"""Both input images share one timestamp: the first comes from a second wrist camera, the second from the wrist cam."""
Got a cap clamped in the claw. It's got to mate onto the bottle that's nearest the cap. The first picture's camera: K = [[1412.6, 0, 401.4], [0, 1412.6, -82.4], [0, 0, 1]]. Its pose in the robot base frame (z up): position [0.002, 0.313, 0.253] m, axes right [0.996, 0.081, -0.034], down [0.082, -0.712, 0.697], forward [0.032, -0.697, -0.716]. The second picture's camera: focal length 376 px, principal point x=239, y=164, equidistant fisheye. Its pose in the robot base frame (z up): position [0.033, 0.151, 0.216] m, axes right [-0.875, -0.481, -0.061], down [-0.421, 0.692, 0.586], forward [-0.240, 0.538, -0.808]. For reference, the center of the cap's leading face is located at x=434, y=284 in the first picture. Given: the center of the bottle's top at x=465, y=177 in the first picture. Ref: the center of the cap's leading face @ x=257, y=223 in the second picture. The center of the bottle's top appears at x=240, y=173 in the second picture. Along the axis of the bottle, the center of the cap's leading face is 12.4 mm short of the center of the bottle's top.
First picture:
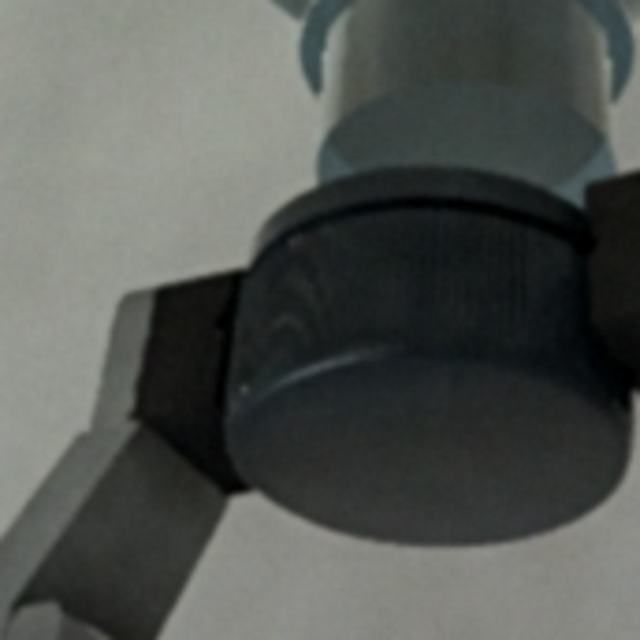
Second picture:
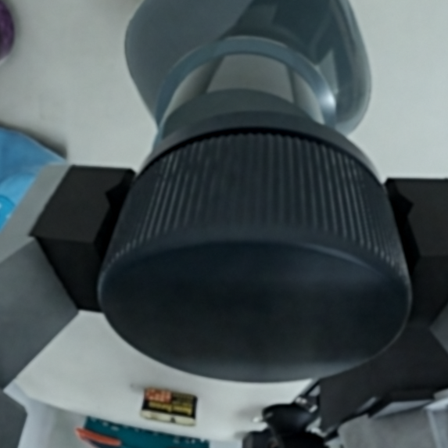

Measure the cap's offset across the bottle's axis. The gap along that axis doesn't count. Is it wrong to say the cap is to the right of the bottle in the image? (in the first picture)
Yes
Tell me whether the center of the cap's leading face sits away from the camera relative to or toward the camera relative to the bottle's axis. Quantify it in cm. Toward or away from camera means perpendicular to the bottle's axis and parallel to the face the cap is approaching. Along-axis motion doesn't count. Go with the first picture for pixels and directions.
away, 0.13 cm
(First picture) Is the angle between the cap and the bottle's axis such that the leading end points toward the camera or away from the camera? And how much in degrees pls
away, 2°
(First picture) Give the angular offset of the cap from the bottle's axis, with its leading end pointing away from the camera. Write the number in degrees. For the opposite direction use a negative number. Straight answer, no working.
+2
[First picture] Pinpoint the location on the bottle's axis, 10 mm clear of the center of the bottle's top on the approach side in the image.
x=465, y=258
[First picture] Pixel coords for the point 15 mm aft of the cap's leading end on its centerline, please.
x=429, y=422
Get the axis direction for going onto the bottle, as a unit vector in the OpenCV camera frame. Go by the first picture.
[0.03, -0.70, 0.72]
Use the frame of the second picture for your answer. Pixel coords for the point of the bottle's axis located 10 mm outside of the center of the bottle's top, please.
x=236, y=211
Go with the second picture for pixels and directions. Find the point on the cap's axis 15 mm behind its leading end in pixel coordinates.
x=253, y=310
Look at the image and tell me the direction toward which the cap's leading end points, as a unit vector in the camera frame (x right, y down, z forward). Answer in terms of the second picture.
[0.06, -0.62, 0.78]
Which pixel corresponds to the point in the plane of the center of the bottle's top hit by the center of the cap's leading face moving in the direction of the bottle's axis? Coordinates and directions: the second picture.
x=259, y=174
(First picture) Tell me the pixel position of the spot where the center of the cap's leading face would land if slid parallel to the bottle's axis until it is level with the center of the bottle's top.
x=436, y=184
